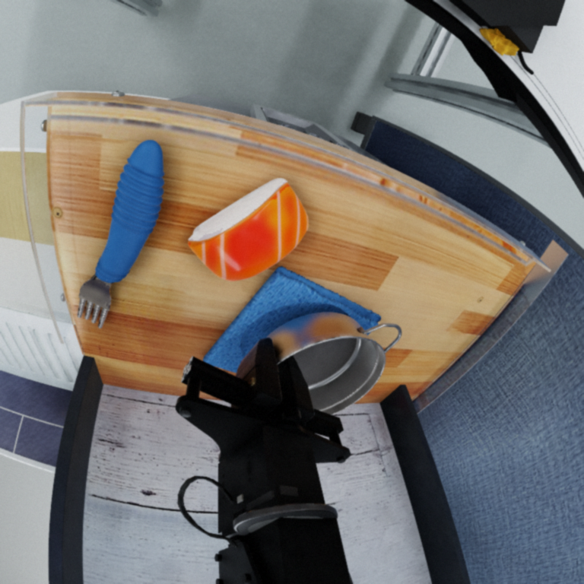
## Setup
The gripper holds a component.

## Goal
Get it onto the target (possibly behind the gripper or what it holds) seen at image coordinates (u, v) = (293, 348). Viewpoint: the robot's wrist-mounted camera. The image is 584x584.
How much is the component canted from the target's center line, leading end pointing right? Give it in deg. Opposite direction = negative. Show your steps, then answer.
Leading end at x=308, y=355
30 mm back along its center line: x=322, y=386
If it were straight, that would be at x=315, y=389
The difference has a component of 6.5 px right
At about 1.41 px/mm, that's 6.5 / 1.41 = 4.6 mm
Its rear end leans asin(4.6 / 30) = 9° that way, so its leading end points left
=> -9

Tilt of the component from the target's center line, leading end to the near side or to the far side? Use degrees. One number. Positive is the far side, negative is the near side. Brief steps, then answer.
Leading end at x=308, y=355
30 mm back along its center line: x=322, y=386
If it were straight, that would be at x=315, y=389
The difference has a component of 1.5 px to the near side
At about 0.62 px/mm, that's 1.5 / 0.62 = 2.4 mm
Its rear end leans asin(2.4 / 30) = 5° that way, so its leading end points to the far side
=> 5
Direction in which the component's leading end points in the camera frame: [-0.28, -0.58, 0.77]
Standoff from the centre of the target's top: 10.6 mm
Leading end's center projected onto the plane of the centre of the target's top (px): x=306, y=344
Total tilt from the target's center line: 10°
